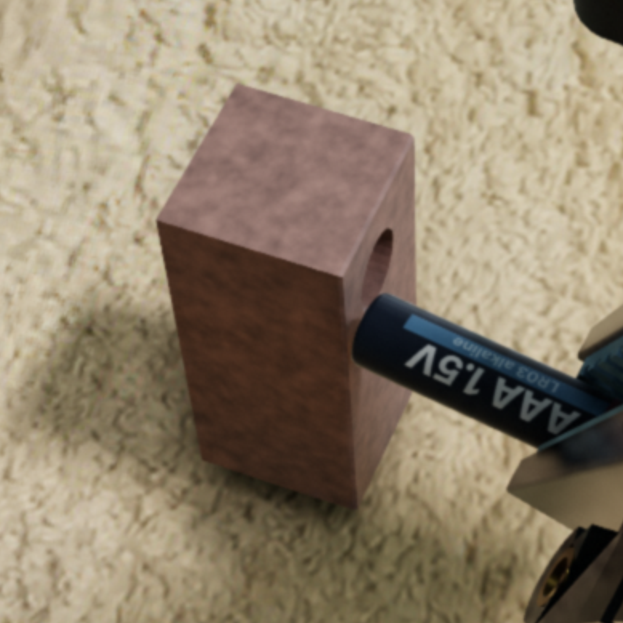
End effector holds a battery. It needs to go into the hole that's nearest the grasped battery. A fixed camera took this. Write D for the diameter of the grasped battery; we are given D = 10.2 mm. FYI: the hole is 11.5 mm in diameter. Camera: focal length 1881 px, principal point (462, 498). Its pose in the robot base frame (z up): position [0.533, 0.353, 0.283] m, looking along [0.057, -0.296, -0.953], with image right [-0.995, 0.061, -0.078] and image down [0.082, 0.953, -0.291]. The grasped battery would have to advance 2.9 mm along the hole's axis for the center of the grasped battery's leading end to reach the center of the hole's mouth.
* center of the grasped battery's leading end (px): (367, 326)
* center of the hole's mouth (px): (377, 269)
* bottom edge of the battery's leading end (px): (351, 363)
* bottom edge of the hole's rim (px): (364, 311)
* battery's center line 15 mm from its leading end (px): (468, 373)
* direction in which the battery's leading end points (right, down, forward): [-0.88, -0.42, 0.20]
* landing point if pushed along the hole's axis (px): (346, 320)
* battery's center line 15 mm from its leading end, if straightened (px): (474, 360)

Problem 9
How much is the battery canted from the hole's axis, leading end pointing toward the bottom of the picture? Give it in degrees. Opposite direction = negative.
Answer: -7

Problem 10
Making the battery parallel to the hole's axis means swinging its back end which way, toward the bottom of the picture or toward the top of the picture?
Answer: up

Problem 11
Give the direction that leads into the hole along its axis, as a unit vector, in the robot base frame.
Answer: [0.92, -0.40, 0.00]

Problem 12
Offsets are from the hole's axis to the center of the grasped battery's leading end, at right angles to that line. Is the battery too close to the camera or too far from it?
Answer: Too close

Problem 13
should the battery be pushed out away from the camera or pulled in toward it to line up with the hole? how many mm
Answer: pushed out away from the camera, 8 mm

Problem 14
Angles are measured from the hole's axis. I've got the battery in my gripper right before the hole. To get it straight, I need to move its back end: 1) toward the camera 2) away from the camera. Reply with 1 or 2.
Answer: 2

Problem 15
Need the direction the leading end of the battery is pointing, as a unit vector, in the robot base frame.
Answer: [0.86, -0.51, 0.00]

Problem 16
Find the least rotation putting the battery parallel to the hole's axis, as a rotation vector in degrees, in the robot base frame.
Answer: [0, 0, 7]
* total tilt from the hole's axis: 7°
